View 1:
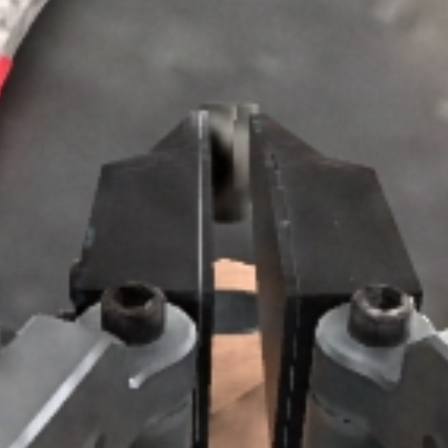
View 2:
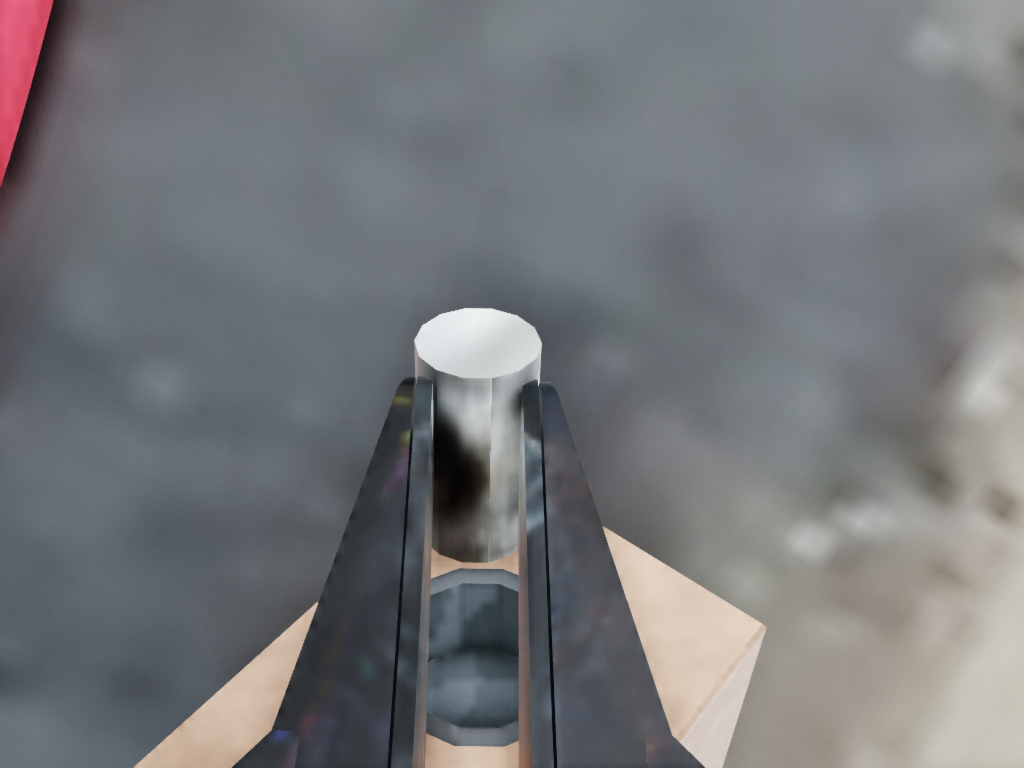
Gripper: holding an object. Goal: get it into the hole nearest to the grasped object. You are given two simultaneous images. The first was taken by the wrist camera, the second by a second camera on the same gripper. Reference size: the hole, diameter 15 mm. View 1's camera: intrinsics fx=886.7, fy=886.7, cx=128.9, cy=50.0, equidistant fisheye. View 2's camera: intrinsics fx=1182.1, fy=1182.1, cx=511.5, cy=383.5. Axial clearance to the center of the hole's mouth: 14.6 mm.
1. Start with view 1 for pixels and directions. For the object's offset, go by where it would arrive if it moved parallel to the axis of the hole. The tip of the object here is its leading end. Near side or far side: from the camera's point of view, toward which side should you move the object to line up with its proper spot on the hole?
Near side
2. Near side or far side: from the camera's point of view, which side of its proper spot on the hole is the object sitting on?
Far side
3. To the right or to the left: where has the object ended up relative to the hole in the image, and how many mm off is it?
To the left, 1 mm
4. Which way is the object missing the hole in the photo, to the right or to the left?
It's missing it to the left.
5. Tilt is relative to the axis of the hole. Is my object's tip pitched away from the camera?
No.
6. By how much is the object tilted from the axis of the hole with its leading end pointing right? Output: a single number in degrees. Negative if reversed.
0
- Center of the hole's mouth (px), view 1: [227, 310]
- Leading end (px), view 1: [226, 218]
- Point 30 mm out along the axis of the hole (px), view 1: [232, 124]
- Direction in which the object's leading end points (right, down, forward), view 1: [0.00, 1.00, -0.02]
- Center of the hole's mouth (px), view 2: [480, 652]
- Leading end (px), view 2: [475, 523]
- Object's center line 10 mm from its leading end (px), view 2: [477, 425]
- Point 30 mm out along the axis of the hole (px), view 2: [484, 414]
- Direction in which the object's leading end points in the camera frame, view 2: [-0.03, 0.81, 0.59]
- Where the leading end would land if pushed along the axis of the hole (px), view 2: [474, 627]
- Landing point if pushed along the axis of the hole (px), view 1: [223, 304]
